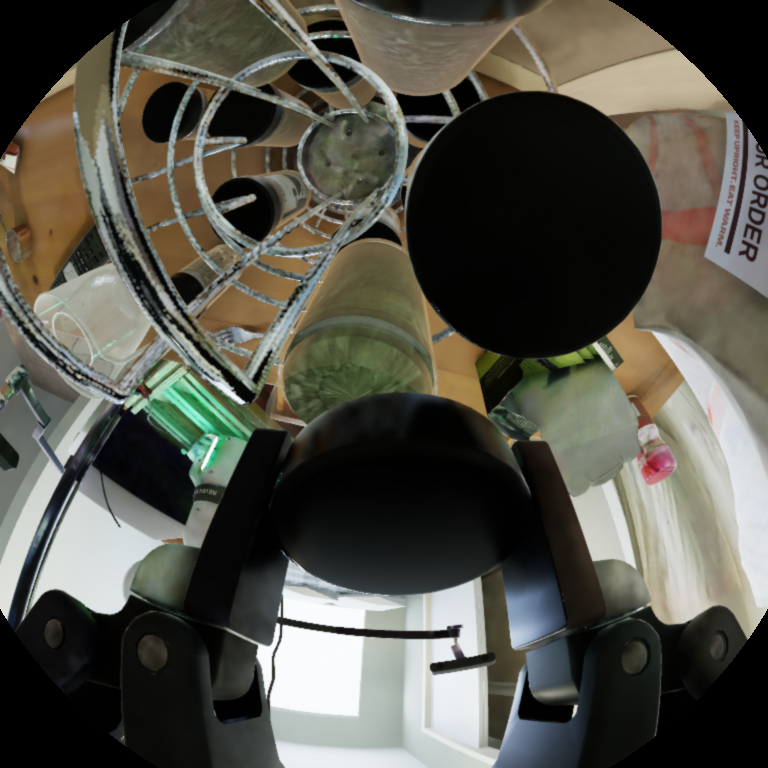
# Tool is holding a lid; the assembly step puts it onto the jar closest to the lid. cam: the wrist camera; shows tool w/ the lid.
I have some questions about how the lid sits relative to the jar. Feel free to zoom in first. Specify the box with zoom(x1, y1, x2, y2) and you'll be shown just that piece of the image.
zoom(140, 270, 570, 700)
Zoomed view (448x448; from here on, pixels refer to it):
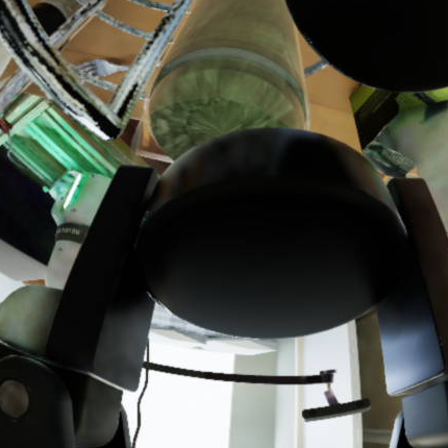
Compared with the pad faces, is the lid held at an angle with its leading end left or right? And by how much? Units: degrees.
0 deg
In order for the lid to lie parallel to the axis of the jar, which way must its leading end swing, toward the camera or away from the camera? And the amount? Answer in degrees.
Toward, 14 deg
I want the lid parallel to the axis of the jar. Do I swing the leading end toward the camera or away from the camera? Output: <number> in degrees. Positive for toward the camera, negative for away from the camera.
+14
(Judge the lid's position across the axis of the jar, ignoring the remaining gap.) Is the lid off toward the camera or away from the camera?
toward the camera
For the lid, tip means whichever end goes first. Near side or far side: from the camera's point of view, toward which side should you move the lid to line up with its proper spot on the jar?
Far side
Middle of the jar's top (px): (223, 133)
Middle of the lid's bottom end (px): (270, 232)
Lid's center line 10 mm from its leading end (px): (271, 276)
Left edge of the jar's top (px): (150, 127)
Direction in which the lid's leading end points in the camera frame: [0.02, -0.46, 0.89]
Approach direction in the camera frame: [0.04, -0.66, 0.75]
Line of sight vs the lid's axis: 48 deg
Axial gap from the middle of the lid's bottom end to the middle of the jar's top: 27 mm
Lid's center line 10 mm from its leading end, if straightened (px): (269, 282)
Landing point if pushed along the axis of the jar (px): (270, 133)
